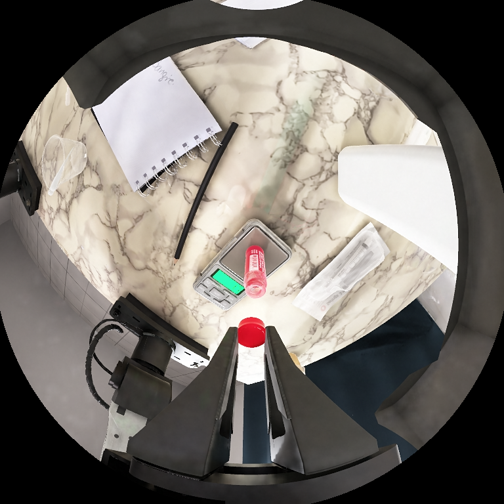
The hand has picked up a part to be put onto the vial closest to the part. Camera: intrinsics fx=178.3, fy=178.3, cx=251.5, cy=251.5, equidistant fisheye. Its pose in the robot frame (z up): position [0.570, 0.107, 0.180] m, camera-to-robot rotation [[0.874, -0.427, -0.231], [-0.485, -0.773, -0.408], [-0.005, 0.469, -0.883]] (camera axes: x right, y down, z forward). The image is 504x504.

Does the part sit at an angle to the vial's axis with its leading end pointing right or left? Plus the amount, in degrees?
0 deg
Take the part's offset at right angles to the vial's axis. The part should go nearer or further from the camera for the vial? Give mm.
Further, 1.6 mm.
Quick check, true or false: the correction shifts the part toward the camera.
False
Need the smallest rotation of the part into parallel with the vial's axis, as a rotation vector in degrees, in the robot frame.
[12, -7, 0]
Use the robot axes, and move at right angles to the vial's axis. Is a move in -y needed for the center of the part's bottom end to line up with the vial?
Yes
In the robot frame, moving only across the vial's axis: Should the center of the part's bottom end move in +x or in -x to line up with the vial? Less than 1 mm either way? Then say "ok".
+x
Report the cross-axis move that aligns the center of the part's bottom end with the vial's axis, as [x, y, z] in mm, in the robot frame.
[1.6, -2.7, 0.0]
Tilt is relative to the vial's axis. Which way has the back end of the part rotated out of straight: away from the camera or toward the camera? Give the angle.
Toward the camera, 14°
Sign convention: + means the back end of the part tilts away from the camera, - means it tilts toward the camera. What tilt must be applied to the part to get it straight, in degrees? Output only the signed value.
+14
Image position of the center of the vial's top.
(255, 291)
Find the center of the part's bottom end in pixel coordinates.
(251, 327)
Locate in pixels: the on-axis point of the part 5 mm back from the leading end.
(251, 332)
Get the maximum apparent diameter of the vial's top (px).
21 px
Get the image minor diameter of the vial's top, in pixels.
16 px
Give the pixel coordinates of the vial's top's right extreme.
(266, 291)
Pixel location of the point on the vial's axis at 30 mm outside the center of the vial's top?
(256, 322)
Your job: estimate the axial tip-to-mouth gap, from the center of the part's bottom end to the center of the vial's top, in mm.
35.4 mm
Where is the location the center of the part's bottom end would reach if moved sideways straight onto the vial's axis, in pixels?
(256, 328)
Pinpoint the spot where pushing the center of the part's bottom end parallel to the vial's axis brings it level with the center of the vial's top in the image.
(251, 289)
